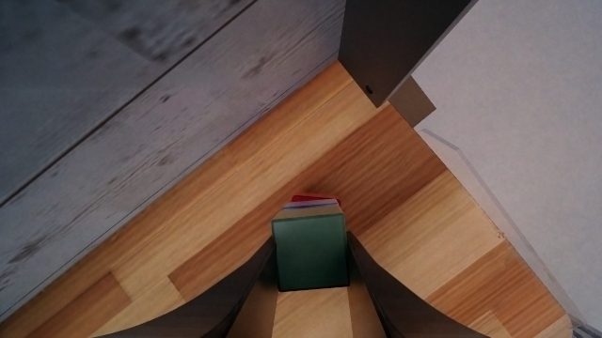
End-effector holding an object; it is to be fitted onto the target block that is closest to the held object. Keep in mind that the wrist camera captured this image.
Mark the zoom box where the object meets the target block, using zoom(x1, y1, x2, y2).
zoom(260, 160, 380, 280)
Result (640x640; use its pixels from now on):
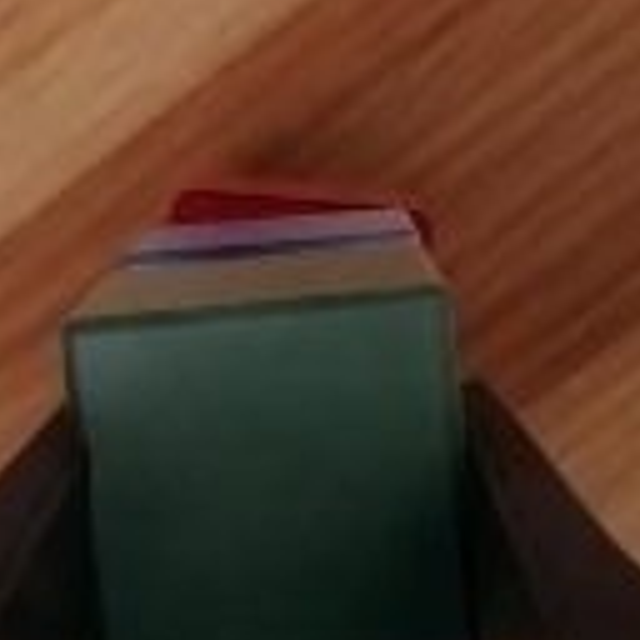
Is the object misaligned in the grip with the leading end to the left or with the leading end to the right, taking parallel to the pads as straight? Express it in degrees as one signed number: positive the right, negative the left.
0
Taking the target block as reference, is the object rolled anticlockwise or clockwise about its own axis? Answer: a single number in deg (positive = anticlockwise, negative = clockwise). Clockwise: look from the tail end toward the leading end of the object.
1
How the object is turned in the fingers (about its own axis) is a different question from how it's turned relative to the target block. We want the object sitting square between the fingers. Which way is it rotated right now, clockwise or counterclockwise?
Right now it's rotated counterclockwise, by 6°.
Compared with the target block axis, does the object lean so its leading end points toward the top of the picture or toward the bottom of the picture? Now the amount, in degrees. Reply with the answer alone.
up, 1°
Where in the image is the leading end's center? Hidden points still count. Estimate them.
(280, 414)
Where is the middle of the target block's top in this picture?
(280, 396)
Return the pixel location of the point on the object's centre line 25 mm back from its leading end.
(273, 485)
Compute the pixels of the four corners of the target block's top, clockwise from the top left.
(115, 253), (421, 230), (448, 541), (140, 561)
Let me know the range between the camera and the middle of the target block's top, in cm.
16.5 cm
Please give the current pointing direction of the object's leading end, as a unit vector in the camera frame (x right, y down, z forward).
[0.05, 0.00, 1.00]
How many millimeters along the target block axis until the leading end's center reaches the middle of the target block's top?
Unclear from nearly end-on: about 0 to 16 mm. A side view would help.
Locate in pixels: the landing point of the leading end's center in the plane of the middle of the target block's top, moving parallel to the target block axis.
(282, 397)
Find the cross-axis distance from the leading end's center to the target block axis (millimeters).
0.2 mm
